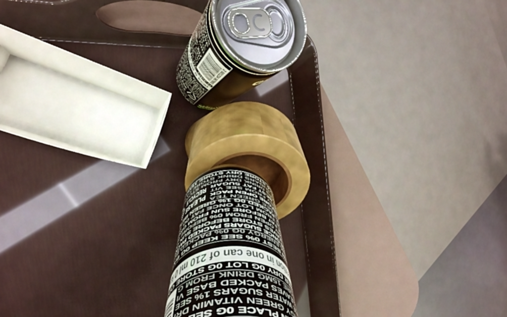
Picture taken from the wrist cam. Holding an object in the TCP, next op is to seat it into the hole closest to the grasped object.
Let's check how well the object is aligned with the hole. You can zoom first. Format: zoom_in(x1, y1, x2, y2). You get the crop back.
zoom_in(80, 17, 380, 317)
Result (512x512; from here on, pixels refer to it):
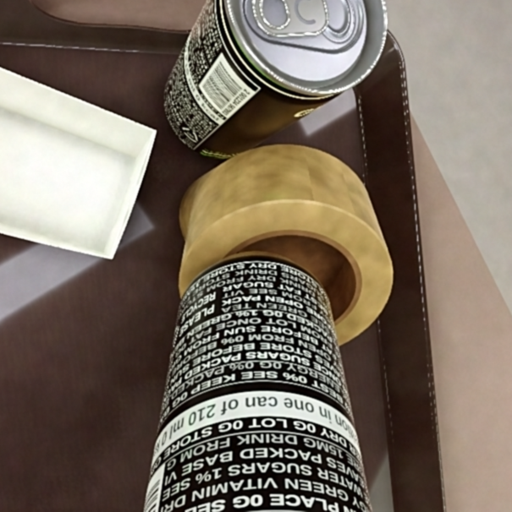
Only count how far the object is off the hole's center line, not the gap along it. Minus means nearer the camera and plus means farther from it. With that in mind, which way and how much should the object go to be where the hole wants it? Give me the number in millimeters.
+6.8 mm
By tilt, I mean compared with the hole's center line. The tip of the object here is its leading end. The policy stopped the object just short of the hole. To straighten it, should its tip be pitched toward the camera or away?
Its tip should be pitched toward the camera.
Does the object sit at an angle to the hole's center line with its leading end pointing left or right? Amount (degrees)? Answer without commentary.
1° left
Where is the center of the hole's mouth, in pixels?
[287, 290]
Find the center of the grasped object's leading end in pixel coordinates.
[255, 297]
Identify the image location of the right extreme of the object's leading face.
[314, 294]
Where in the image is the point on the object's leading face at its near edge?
[252, 249]
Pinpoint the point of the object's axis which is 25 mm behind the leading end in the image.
[256, 348]
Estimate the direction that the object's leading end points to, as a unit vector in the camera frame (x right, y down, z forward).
[-0.08, -0.57, 0.82]
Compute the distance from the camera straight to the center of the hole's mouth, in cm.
19.1 cm
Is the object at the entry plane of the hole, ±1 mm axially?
No
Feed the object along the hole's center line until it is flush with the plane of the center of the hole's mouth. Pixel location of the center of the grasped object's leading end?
[255, 279]
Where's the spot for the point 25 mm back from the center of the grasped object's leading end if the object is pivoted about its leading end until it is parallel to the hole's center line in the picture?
[255, 351]
